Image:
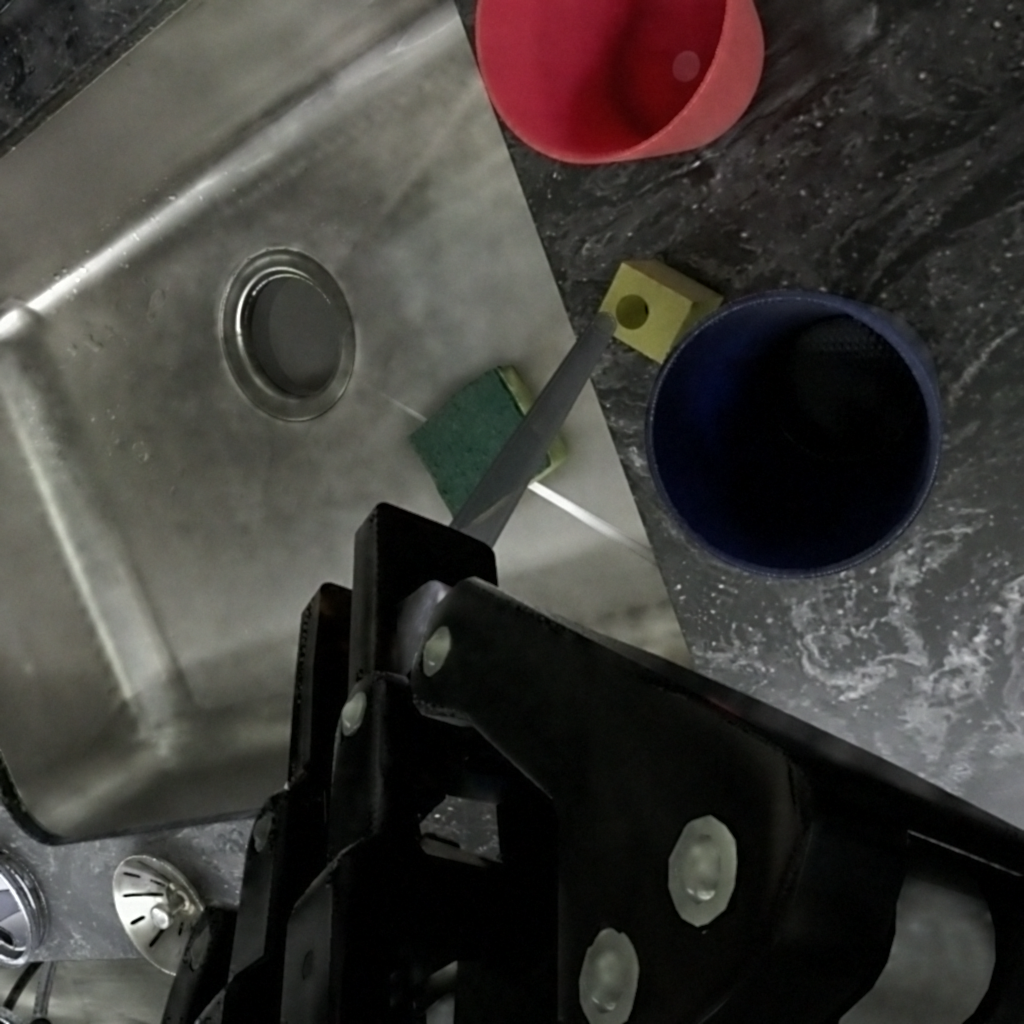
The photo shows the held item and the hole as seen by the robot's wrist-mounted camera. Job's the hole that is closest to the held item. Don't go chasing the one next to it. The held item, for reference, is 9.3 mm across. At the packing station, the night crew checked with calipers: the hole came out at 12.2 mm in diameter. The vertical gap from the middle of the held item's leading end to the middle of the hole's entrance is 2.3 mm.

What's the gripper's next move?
Swing the held item's back end 11.1 degrees toward the top of the picture and 12.3 degrees away from the viewer, pivoting on its leading end. Move the held item 2.6 mm toward the top of the picture and 10.3 mm toward the viewer. Then push it straight in.
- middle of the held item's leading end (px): [603, 324]
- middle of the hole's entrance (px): [632, 312]
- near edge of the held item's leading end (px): [616, 321]
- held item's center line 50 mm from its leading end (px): [580, 361]
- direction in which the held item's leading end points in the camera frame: [0.23, -0.40, 0.89]
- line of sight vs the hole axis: 20.6 degrees
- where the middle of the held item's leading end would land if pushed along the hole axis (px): [606, 324]
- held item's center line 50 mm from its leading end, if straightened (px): [542, 335]
